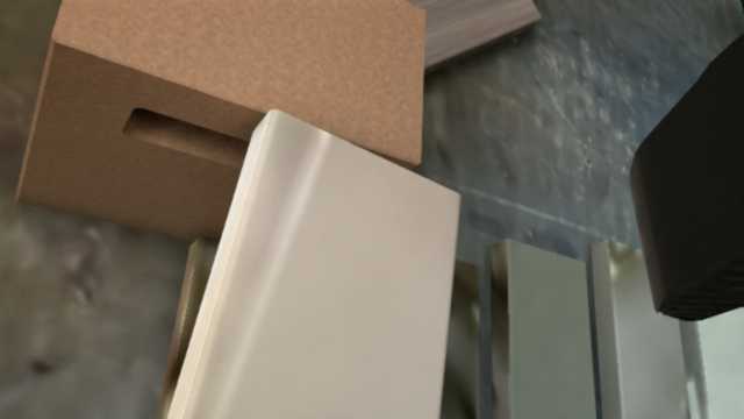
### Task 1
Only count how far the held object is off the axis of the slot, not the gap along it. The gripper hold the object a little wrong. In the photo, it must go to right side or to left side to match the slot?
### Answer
Left side

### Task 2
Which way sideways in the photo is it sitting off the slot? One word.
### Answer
right

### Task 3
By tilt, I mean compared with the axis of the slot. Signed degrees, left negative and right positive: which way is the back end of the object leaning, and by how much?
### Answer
-6°

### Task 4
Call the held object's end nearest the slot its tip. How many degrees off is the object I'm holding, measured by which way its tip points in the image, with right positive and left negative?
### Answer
6°

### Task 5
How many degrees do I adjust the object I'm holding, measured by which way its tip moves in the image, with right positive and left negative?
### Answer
-6°

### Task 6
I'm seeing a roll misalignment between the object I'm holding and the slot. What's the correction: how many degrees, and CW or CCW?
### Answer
2° CW

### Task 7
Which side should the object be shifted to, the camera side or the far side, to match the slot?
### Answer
The far side, 12.2 mm.

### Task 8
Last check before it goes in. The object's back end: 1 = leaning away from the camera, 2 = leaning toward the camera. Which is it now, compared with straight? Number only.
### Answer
2

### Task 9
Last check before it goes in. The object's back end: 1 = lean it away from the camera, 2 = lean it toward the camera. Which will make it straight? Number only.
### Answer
1

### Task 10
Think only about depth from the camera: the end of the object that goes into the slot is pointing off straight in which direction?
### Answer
Away from the camera
